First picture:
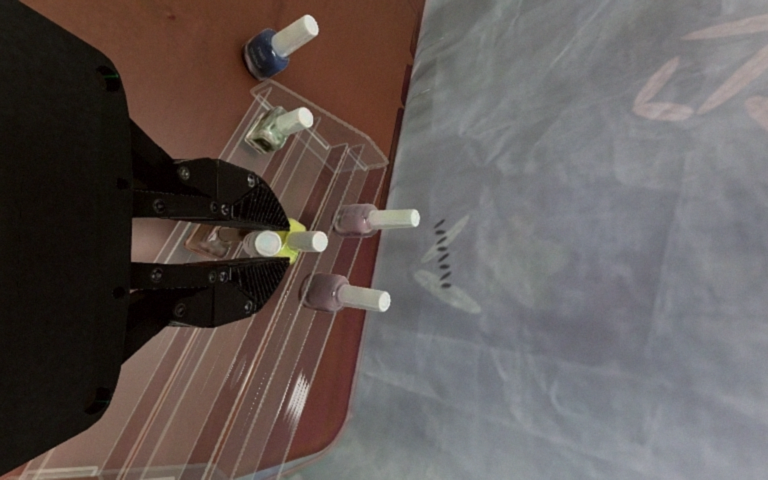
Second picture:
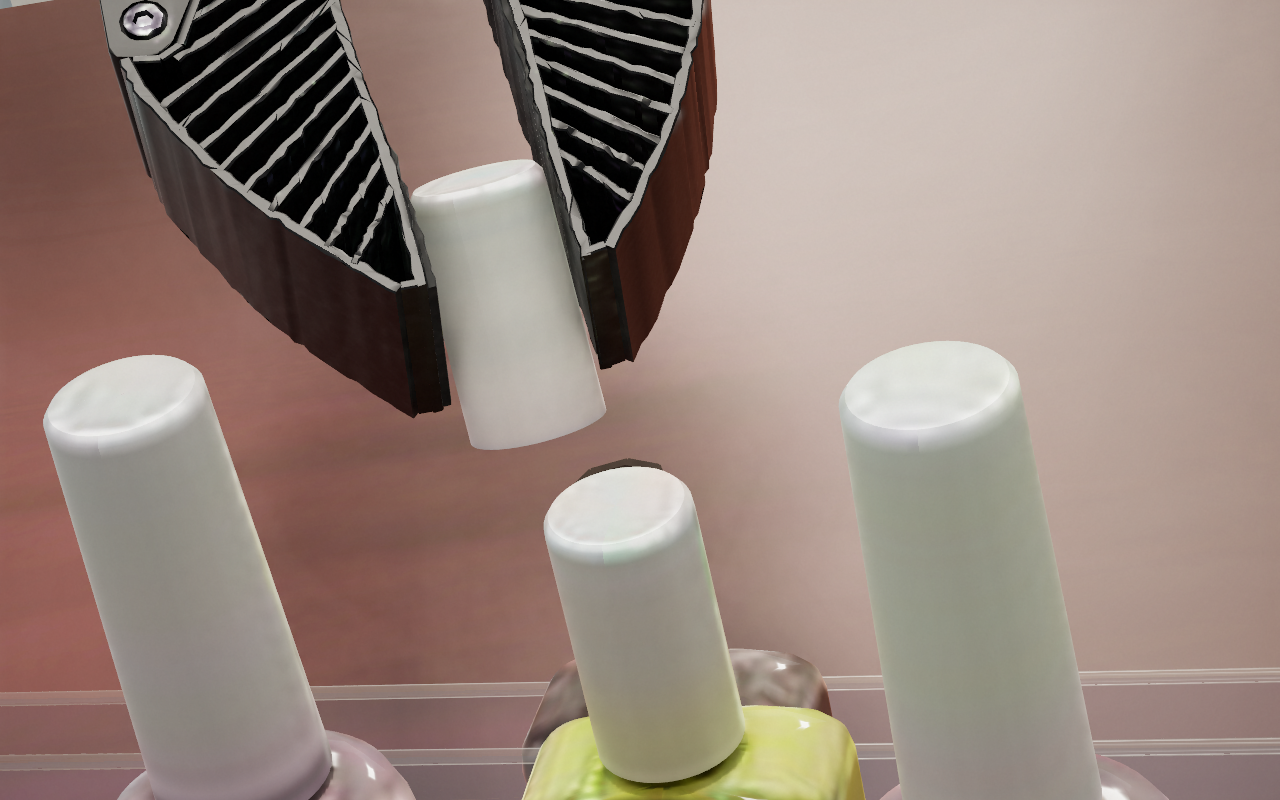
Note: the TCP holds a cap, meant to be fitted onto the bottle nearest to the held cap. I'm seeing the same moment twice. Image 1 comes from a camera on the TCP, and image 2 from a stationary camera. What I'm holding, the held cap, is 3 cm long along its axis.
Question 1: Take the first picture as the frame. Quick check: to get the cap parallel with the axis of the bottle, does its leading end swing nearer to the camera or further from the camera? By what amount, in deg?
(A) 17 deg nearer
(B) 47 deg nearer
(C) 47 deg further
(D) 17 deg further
A
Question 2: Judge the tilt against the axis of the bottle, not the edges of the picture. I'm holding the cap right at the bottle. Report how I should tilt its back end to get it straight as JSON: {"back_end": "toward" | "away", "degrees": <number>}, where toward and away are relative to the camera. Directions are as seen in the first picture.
{"back_end": "away", "degrees": 17}
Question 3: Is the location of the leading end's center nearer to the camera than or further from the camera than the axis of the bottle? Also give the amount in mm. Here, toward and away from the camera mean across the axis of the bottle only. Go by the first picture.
1 mm further
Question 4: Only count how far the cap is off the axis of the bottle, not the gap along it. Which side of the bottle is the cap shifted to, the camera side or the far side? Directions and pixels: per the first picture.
The far side, 1 mm.
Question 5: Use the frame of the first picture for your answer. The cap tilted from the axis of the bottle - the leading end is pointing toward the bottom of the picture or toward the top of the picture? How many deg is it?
1 deg down
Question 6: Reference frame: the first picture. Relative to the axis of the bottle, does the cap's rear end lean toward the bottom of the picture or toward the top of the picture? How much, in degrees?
1 deg up
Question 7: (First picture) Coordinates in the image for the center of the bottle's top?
(245, 233)
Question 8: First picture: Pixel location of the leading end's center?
(255, 244)
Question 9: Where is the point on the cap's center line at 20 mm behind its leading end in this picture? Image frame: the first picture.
(263, 243)
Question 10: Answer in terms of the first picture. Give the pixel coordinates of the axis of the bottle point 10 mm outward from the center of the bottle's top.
(253, 232)
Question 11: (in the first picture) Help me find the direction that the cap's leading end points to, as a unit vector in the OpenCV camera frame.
[-0.59, 0.02, 0.81]
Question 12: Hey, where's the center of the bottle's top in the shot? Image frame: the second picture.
(617, 486)
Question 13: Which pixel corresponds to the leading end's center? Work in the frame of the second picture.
(538, 426)
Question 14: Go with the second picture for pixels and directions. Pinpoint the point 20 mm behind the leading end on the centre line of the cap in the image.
(495, 261)
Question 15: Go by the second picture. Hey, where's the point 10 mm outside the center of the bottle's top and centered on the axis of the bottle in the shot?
(600, 415)
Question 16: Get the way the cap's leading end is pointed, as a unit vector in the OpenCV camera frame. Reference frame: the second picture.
[0.24, 0.94, 0.23]
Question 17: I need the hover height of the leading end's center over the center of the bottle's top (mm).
12
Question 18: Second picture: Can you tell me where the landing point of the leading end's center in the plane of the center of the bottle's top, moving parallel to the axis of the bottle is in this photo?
(559, 508)
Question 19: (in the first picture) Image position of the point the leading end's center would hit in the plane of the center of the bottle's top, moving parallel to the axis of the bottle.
(246, 243)
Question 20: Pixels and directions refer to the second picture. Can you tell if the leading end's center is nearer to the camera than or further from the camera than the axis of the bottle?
Nearer
